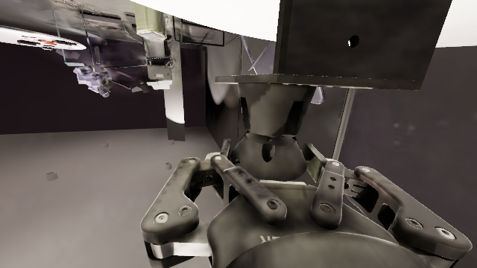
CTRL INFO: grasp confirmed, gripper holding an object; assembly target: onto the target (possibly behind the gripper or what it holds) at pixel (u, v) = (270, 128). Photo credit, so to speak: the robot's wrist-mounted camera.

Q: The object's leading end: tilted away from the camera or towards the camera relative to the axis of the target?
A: Towards
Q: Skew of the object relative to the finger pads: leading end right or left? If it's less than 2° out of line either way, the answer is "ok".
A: ok
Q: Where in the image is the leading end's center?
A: (270, 134)
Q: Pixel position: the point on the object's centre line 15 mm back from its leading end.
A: (268, 148)
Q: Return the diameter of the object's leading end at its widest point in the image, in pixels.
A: 52 px
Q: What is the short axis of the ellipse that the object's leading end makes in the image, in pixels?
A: 19 px
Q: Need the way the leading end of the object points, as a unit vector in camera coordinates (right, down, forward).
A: [0.05, -0.92, -0.38]
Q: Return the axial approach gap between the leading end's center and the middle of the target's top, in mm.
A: 7.7 mm
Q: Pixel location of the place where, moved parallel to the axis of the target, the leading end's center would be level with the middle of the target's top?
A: (271, 127)
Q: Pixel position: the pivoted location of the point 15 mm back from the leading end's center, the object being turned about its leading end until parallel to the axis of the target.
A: (268, 149)
